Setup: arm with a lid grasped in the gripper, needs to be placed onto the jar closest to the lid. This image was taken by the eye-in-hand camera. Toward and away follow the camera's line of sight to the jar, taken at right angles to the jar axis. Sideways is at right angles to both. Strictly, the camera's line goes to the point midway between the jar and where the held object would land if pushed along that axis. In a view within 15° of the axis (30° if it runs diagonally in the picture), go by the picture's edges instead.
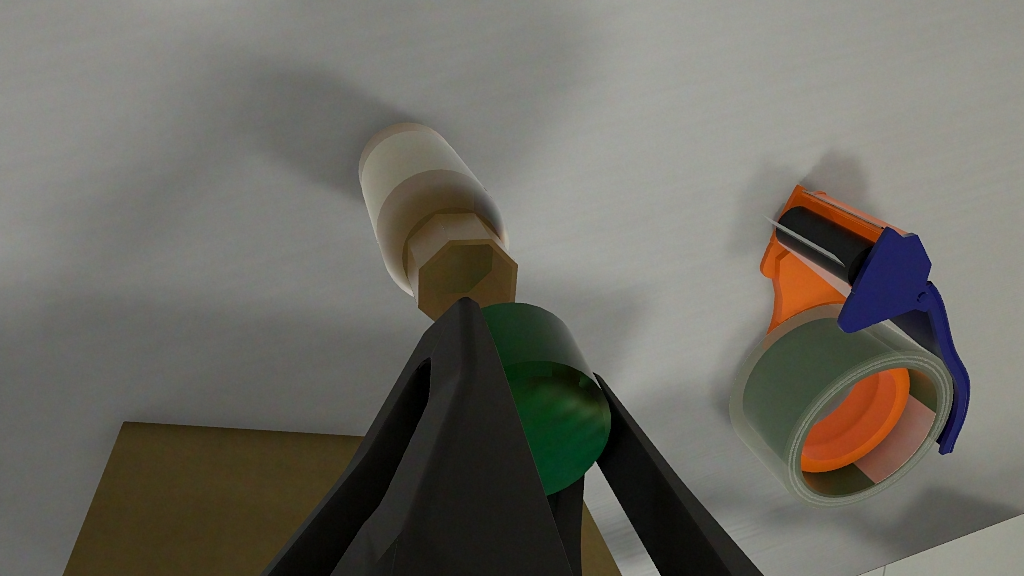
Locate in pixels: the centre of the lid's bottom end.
(507, 368)
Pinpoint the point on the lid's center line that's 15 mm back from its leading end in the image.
(521, 412)
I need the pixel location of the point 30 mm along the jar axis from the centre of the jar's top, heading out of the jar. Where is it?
(498, 349)
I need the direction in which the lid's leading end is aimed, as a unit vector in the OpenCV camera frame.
[-0.19, -0.45, 0.87]
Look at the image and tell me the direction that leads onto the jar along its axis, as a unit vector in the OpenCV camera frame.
[-0.27, -0.44, 0.86]
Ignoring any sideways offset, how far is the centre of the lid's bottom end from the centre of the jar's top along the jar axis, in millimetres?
31.2 mm
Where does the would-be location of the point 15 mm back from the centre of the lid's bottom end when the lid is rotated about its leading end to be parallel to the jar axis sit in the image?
(528, 411)
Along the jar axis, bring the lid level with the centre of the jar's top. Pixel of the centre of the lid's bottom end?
(474, 301)
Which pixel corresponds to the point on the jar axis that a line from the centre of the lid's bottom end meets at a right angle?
(500, 352)
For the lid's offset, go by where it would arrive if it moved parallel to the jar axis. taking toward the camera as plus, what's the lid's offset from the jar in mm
-4.5 mm
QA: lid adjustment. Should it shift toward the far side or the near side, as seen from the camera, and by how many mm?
Near side, 4.5 mm
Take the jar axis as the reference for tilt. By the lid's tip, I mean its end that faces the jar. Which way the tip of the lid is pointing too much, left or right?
It points too much to the right.
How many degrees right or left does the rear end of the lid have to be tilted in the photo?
5° right.
